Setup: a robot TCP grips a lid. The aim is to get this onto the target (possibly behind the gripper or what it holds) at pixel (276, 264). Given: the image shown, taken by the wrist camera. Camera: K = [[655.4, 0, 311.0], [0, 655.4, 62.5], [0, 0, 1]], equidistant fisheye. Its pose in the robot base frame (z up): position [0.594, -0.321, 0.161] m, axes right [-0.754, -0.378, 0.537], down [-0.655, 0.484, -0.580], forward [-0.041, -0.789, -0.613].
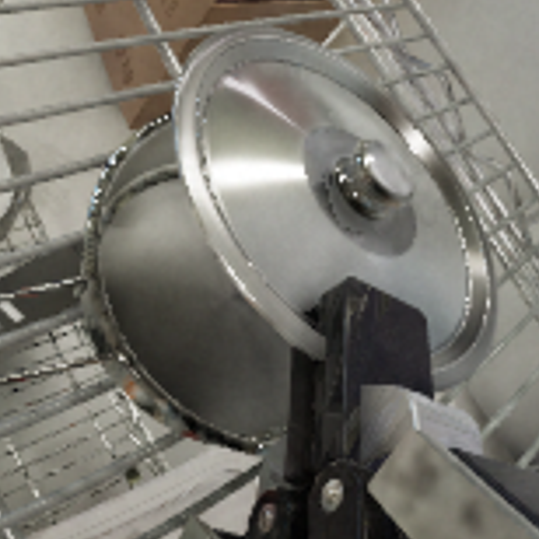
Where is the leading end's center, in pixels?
(349, 199)

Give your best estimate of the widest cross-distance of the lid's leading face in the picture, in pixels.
366 px

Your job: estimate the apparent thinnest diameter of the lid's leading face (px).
208 px

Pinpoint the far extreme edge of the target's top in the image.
(377, 187)

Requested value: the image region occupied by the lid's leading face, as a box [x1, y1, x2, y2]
[192, 56, 470, 370]

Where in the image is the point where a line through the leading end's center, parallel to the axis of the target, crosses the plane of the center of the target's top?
(285, 247)

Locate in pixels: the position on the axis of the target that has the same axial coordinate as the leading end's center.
(340, 217)

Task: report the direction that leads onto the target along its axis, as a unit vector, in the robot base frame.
[0.00, 0.00, -1.00]

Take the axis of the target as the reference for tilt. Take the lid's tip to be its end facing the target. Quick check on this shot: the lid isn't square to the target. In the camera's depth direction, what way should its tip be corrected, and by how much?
Away from the camera, 11°

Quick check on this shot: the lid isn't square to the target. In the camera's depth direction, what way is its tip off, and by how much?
Toward the camera, 11°

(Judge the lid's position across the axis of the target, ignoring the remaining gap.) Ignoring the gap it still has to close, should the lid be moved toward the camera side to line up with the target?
Yes

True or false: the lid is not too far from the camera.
False
